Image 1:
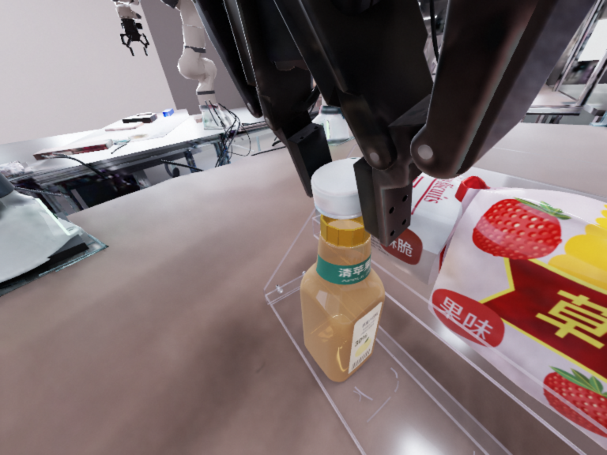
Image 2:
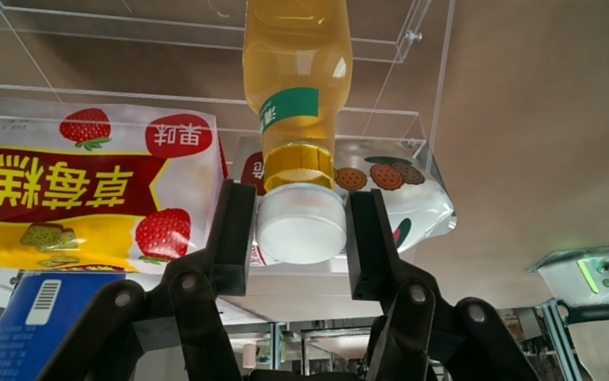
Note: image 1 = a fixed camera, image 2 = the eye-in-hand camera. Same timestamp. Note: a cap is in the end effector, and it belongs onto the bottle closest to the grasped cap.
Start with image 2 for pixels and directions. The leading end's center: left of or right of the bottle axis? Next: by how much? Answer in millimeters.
Right, 1 mm
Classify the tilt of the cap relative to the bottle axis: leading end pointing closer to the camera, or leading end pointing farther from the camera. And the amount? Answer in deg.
Farther, 12 degrees
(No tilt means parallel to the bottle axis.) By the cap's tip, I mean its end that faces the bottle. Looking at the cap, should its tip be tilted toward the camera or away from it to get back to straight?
toward
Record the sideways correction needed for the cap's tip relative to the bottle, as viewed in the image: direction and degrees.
Left, 2°
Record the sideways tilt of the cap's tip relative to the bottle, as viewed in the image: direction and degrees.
Right, 2°
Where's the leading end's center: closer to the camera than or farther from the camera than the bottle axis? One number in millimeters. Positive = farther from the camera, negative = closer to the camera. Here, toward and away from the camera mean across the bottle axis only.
0
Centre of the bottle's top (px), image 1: (345, 216)
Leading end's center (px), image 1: (345, 198)
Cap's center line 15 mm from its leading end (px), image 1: (344, 177)
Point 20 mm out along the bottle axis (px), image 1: (347, 187)
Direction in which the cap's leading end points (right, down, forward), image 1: [0.19, 0.71, 0.67]
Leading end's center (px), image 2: (301, 210)
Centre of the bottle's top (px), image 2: (299, 187)
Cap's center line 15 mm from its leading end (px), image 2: (301, 239)
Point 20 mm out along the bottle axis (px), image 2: (300, 226)
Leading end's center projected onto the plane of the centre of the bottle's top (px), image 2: (301, 187)
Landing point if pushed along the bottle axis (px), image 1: (344, 215)
